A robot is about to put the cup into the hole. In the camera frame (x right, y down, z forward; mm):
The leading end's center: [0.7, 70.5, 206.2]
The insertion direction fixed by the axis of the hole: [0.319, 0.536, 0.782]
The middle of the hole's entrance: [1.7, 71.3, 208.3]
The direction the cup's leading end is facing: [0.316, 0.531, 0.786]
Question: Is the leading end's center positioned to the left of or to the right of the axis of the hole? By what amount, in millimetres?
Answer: left, 0.2 mm
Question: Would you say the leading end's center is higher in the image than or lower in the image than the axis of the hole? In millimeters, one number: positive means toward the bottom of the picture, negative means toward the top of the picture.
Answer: 0.6
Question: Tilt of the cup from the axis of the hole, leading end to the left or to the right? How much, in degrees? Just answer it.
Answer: 0 degrees
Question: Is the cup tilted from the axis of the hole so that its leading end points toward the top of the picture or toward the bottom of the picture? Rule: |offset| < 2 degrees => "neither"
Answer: neither
